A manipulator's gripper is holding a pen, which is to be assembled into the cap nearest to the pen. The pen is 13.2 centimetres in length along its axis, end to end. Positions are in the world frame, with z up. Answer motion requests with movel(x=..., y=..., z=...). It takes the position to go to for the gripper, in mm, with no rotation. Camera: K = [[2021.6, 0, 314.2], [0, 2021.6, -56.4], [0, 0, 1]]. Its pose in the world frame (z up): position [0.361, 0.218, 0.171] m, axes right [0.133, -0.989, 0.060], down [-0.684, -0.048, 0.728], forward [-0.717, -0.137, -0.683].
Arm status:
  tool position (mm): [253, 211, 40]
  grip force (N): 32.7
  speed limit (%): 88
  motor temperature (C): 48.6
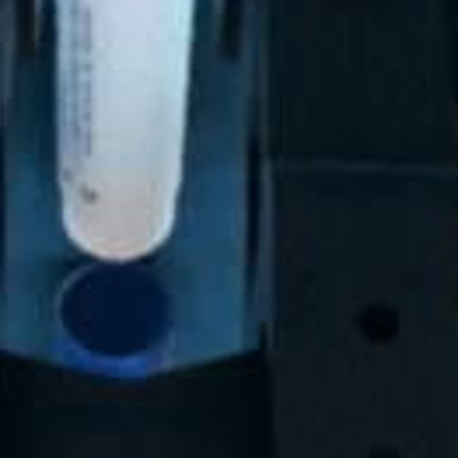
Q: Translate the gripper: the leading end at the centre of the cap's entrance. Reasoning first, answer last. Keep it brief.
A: Now at [253, 211, 40]
Move by [-7, 0, 2]
x: 253 - 7 = 246
y: 211 + 0 = 211
z: 40 + 2 = 42
Answer: movel(x=246, y=211, z=42)

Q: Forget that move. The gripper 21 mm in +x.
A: movel(x=274, y=211, z=40)
